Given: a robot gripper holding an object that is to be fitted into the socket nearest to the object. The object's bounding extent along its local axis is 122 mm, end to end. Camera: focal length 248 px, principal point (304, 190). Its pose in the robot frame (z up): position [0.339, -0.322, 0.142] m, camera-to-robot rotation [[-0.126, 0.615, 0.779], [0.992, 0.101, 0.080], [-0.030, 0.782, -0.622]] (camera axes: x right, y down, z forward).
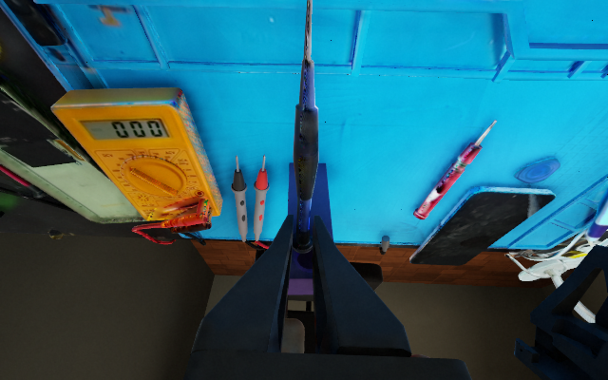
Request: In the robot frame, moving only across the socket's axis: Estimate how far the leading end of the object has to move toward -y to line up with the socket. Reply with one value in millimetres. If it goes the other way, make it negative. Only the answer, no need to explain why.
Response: -4.9
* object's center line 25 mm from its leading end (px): (303, 214)
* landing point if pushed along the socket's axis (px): (302, 252)
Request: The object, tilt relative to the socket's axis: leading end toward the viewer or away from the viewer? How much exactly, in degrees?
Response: 11° toward
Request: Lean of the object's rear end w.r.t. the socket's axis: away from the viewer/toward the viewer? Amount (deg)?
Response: 11° away
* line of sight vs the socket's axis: 24°
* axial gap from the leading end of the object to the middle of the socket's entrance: 11.4 mm
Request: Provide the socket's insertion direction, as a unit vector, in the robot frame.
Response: [0.99, 0.10, 0.00]
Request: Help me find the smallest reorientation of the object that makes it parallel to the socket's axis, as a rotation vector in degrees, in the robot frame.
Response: [-1, 11, 0]
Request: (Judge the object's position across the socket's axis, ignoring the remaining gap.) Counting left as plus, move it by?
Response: -5.0 mm
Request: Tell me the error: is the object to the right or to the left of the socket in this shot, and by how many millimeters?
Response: To the left, 5.0 millimeters
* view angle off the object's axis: 37°
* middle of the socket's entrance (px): (309, 255)
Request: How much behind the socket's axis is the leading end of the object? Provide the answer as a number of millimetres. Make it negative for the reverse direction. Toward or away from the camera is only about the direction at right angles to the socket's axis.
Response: 1.5
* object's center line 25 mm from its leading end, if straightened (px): (303, 222)
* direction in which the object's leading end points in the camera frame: [-0.03, 0.76, 0.65]
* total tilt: 11°
